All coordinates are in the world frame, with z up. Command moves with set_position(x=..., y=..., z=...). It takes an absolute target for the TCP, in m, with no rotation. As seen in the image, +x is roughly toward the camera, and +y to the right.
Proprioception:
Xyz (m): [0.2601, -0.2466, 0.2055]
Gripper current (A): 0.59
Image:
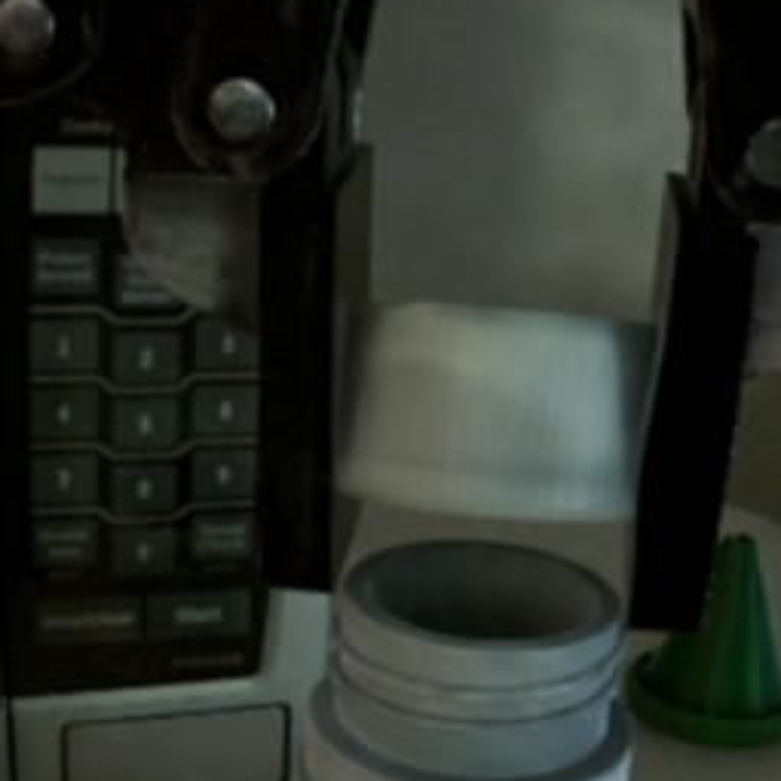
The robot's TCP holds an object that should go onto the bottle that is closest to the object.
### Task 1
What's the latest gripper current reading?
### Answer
0.59 A
